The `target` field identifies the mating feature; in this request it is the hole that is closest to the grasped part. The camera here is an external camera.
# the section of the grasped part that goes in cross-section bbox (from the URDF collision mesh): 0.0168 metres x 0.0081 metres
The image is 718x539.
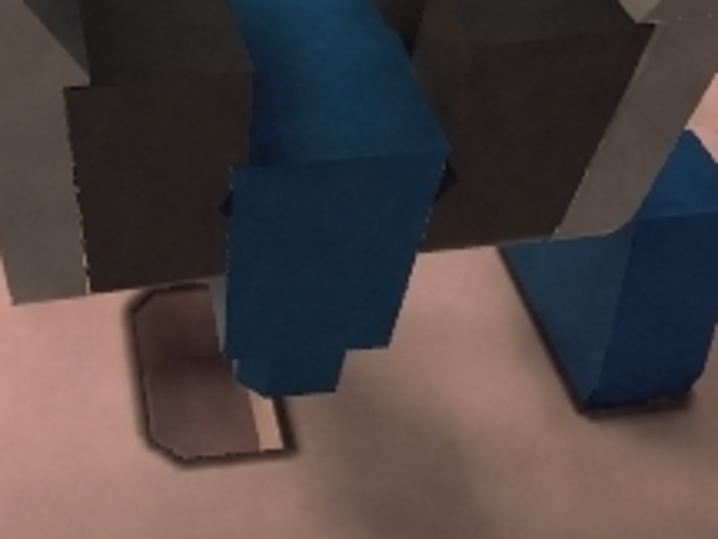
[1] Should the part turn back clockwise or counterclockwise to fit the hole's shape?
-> counterclockwise
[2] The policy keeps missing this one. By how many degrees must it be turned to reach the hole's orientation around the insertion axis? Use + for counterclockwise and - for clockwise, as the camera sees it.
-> 2°
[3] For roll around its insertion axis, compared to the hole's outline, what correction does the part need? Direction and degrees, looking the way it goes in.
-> Counterclockwise 2°
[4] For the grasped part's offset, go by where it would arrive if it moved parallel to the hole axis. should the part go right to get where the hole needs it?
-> no
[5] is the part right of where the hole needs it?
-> yes
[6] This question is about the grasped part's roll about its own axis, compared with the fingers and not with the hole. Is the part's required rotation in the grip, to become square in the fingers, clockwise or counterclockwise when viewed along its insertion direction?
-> Counterclockwise
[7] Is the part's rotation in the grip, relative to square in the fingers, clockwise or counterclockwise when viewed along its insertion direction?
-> Clockwise
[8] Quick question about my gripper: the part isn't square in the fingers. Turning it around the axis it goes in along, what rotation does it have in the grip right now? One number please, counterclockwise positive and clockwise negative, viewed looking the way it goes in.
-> -3°
